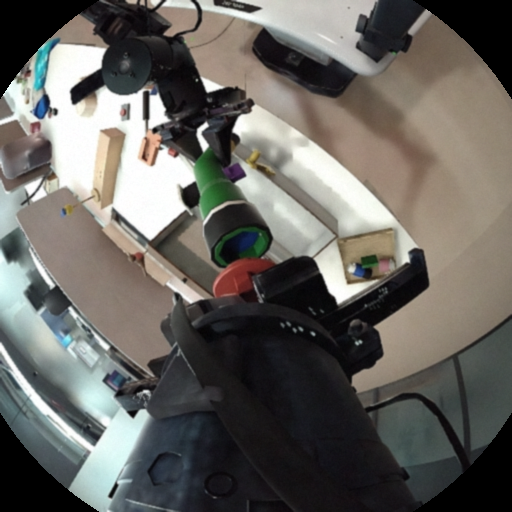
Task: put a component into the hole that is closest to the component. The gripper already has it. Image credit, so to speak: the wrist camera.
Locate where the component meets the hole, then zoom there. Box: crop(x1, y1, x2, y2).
crop(180, 200, 300, 320)
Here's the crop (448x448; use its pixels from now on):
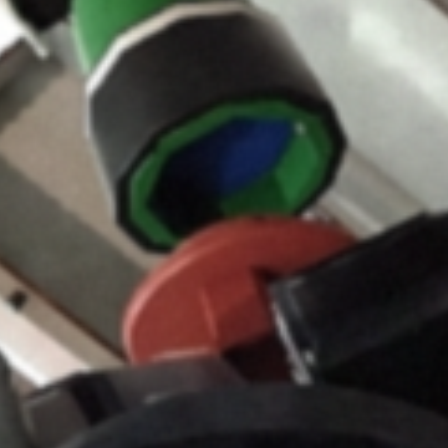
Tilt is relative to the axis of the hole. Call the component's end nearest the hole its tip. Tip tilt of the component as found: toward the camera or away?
As found, the tip is tilted 8° away from the camera.
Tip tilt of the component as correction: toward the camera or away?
As correction, the tip should be tilted 8° toward the camera.
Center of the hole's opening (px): x=233, y=182
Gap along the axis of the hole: 25.1 mm
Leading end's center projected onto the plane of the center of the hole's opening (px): x=207, y=194
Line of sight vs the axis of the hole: 53°
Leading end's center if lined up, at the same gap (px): x=270, y=262
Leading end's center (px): x=241, y=275
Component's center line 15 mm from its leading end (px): x=259, y=326
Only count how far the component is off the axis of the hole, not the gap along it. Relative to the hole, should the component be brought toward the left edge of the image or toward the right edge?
It should be brought toward the right edge.
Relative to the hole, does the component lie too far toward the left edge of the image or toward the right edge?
It lies too far toward the left edge.
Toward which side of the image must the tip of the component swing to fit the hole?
Left
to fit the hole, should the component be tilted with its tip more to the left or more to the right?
left
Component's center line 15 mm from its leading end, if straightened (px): x=264, y=330
